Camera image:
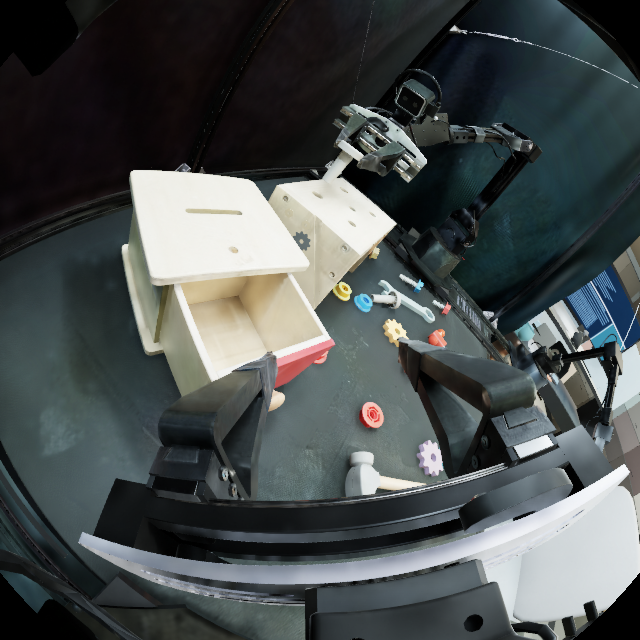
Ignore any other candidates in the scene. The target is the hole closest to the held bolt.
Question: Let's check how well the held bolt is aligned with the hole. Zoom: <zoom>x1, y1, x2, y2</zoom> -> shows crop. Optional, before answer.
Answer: <zoom>270, 130, 370, 230</zoom>
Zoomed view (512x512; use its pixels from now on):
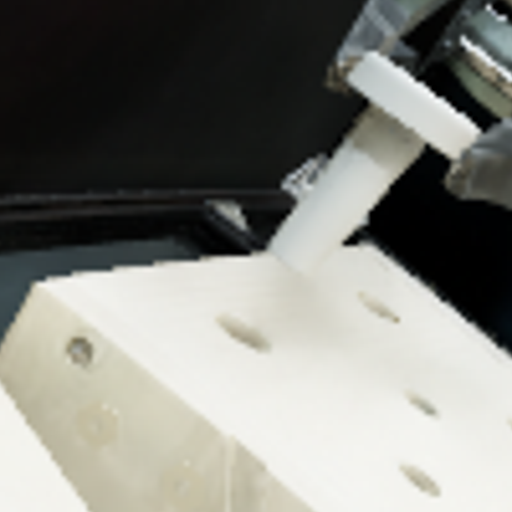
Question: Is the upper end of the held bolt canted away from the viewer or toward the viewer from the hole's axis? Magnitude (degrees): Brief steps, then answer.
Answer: If it were straight, the held bolt would be seen about 74° from end-on
It's seen about 81° from end-on
Its upper end leans 81 - 74 = 7° away from the viewer, so its leading end points toward the viewer
So: 7° away
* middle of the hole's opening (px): (243, 332)
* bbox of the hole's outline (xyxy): [215, 312, 270, 351]
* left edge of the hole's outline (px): (215, 314)
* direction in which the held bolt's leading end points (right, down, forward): [-0.58, 0.62, 0.53]
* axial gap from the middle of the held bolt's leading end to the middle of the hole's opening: 21.3 mm
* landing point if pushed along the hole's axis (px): (244, 327)
